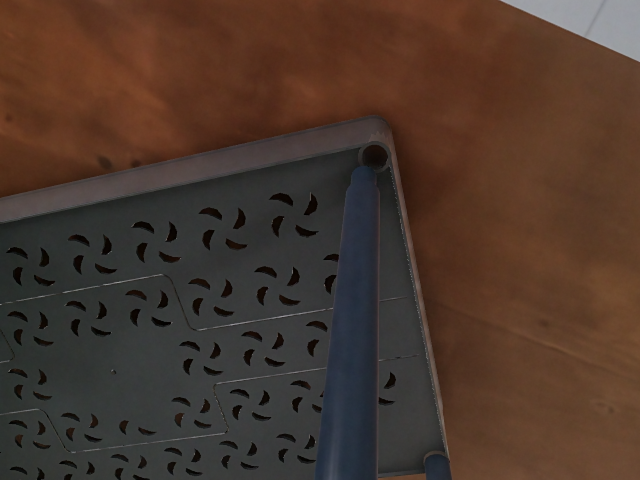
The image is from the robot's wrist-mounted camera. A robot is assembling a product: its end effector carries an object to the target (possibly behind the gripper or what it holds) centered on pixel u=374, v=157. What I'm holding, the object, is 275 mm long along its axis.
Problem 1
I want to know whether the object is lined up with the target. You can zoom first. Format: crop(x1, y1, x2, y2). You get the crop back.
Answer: crop(310, 110, 430, 230)
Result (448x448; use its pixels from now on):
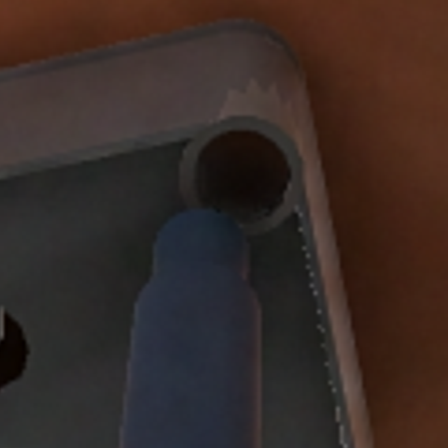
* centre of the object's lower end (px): (201, 250)
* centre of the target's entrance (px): (241, 177)
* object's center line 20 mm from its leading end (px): (196, 324)
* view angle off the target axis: 15°
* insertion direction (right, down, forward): [0.09, -0.40, 0.91]
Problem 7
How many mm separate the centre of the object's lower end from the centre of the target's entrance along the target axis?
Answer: Can't tell exactly from nearly end-on: about 0 to 13 mm. A side view would help.
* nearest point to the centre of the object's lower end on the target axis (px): (241, 182)
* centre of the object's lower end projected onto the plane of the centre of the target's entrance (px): (201, 244)
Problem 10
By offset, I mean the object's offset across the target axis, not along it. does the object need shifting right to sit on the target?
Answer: yes
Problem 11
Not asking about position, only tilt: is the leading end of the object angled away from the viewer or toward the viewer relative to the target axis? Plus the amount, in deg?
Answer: toward, 10°
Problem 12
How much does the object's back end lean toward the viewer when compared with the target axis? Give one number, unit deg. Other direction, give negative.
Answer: -10
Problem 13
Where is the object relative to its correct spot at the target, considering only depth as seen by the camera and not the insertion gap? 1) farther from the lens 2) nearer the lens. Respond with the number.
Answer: 1
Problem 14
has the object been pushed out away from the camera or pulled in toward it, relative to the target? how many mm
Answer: pushed out away from the camera, 9 mm
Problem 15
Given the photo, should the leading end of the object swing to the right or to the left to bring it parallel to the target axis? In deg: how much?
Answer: left, 1°
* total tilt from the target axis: 10°
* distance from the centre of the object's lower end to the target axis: 11 mm
